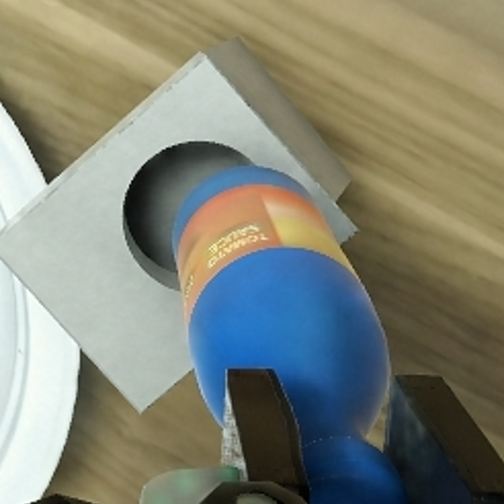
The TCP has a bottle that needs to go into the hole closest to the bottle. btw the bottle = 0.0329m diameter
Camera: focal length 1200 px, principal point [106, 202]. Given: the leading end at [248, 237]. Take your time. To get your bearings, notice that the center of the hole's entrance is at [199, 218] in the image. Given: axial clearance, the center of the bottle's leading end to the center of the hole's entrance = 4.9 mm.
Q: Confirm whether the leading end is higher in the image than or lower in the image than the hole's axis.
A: Lower

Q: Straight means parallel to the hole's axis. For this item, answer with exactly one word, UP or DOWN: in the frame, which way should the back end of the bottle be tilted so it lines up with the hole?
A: UP

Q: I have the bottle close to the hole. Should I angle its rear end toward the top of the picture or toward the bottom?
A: Top

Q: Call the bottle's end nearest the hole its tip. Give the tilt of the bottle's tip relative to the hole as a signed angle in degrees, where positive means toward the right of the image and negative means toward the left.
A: -2°

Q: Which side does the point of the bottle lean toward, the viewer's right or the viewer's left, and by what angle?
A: The viewer's left, 2°
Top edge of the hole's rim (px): [200, 140]
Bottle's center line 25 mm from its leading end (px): [263, 280]
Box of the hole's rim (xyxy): [122, 140, 277, 294]
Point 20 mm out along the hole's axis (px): [203, 233]
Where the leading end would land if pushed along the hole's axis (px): [246, 233]
